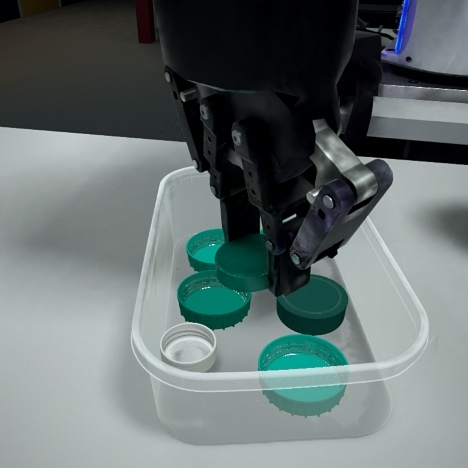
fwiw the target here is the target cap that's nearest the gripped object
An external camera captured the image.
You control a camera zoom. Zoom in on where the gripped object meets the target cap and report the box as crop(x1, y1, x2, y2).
crop(130, 200, 390, 460)
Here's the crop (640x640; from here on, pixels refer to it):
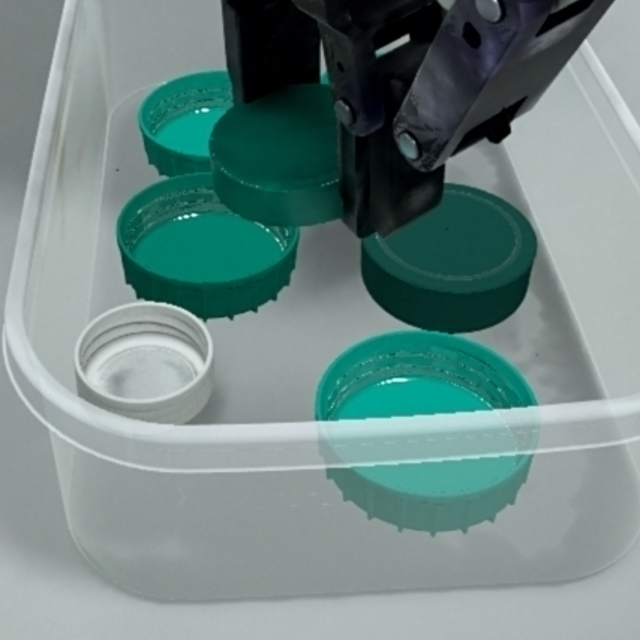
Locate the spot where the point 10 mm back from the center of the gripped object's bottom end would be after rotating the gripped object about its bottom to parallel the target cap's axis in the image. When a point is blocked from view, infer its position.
(302, 132)
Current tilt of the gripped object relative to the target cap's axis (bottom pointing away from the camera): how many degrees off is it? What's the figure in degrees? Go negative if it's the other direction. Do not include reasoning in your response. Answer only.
3
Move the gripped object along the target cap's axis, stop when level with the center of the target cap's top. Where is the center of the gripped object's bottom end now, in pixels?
(300, 184)
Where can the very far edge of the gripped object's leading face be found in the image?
(298, 115)
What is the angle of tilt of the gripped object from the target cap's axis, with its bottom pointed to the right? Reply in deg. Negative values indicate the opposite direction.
7
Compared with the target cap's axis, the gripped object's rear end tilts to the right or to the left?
Left
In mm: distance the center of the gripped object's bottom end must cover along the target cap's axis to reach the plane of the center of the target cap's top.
4.4 mm
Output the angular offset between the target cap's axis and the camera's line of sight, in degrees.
52 degrees
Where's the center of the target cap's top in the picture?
(208, 223)
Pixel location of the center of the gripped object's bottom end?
(301, 168)
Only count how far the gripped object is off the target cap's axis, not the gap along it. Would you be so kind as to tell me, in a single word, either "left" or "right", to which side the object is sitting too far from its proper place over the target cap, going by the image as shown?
right
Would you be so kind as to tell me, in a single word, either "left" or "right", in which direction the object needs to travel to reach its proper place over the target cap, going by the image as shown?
left
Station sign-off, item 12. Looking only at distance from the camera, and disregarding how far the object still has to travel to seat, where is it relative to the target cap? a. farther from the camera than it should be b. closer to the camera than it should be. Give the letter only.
a
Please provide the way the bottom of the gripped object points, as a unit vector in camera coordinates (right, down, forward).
[0.12, 0.82, 0.56]
